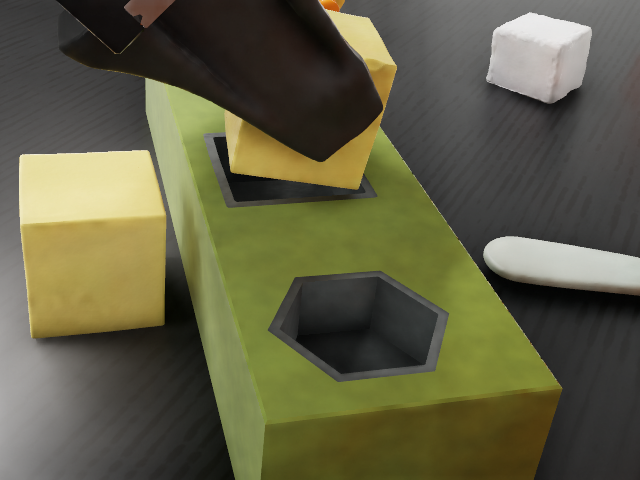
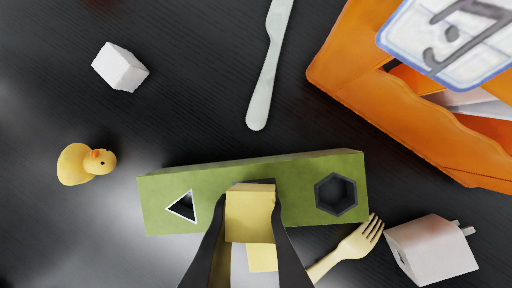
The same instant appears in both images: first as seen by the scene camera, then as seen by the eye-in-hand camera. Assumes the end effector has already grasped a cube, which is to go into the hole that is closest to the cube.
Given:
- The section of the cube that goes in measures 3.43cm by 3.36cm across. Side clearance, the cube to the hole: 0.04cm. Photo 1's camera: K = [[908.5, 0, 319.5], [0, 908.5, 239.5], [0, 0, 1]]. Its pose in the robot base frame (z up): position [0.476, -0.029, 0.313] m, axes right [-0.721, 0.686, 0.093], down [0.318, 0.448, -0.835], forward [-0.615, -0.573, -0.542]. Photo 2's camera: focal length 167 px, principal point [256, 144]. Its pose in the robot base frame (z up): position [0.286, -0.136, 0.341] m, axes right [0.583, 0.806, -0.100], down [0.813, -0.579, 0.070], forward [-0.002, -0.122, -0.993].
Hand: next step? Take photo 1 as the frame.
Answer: Swing the cube's back end 8° left, pivoting on its leading end. Roll it 7° counterclockwise, as seen from its back end. Then push it straight in.
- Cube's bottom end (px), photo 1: [288, 151]
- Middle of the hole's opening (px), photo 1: [286, 164]
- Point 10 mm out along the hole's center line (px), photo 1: [288, 130]
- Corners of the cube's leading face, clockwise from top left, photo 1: [222, 113], [338, 132], [359, 192], [229, 173]
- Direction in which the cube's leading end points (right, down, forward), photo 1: [-0.24, 0.83, 0.51]
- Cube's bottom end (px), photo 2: [256, 203]
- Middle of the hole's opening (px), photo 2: [256, 201]
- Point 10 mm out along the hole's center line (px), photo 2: [255, 206]
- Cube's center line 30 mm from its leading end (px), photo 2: [251, 214]
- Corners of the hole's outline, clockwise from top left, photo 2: [234, 184], [273, 180], [278, 218], [239, 221]
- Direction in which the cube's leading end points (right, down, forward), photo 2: [0.10, 0.08, 0.99]
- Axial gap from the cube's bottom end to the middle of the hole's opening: 4.1 mm
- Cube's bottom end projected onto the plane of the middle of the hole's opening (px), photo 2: [256, 201]
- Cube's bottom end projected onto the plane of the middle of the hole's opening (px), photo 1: [287, 164]
